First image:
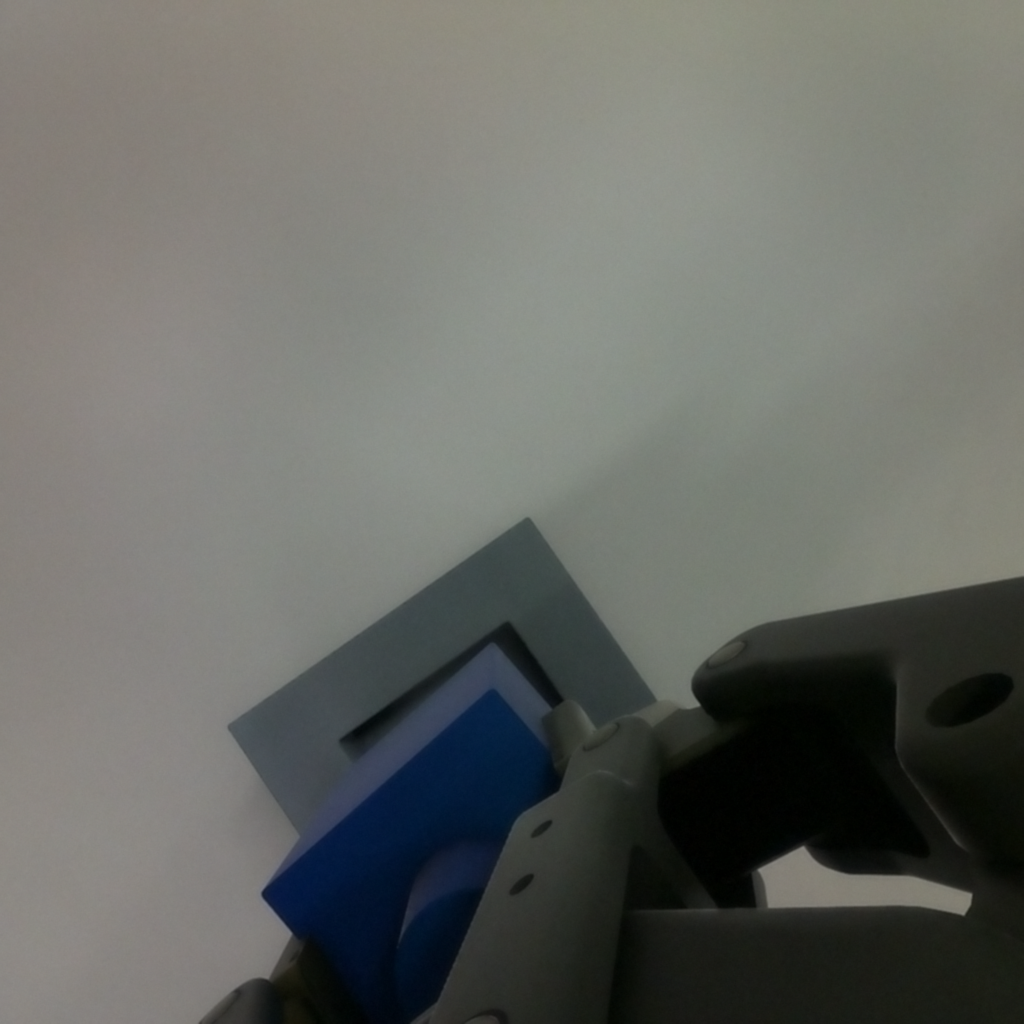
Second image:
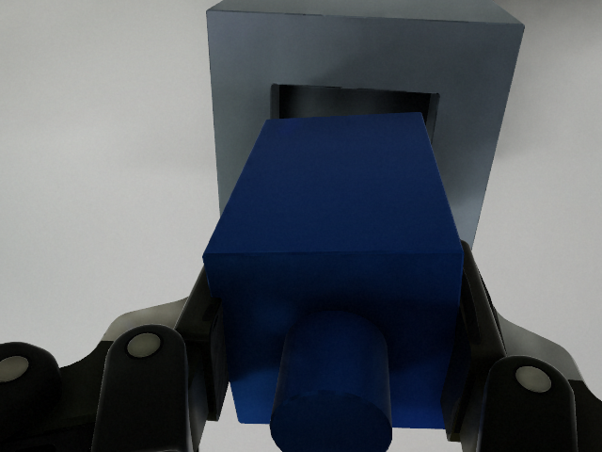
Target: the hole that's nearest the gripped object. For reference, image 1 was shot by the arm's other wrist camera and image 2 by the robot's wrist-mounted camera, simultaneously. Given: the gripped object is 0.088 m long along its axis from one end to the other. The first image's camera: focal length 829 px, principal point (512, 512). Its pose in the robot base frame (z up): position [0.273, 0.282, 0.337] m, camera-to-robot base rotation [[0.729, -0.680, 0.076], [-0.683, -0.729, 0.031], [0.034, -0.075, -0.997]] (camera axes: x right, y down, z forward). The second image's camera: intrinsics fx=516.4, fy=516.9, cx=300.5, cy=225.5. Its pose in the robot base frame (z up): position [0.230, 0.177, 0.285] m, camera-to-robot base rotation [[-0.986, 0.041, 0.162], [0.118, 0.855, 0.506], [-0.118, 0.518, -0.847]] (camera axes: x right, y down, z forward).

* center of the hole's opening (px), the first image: (482, 766)
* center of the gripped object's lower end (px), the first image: (483, 779)
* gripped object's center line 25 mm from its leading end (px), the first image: (482, 812)
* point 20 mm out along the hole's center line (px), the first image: (482, 786)
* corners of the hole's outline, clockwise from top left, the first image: (336, 740), (508, 619), (628, 791), (456, 917)
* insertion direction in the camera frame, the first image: [-0.03, 0.07, 1.00]
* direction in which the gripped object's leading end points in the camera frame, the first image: [-0.02, 0.06, 1.00]
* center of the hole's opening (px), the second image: (347, 165)
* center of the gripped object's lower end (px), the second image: (345, 185)
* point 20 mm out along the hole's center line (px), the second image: (345, 194)
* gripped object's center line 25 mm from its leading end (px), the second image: (342, 228)
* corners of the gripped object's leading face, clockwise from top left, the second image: (264, 119), (421, 111), (417, 245), (280, 247)
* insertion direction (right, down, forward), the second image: [0.12, -0.52, 0.85]
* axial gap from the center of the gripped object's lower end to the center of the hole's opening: 14.4 mm
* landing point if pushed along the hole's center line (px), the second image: (347, 165)
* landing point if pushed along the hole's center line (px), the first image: (483, 765)

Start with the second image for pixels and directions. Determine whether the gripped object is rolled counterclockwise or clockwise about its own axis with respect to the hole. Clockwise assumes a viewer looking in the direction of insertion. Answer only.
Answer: counterclockwise

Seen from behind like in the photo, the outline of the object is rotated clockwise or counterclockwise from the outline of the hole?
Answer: counterclockwise

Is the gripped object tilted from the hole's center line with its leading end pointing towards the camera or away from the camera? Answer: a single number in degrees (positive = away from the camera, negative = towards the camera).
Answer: 0

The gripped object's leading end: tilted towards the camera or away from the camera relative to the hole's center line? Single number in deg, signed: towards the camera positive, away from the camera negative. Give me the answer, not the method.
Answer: 0

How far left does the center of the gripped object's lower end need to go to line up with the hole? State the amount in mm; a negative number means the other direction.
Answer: -0.3

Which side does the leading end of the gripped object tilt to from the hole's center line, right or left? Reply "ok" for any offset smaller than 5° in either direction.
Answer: ok

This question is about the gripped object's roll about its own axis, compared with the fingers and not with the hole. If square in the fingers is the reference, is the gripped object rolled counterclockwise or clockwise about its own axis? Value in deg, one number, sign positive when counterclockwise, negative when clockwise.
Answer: 6
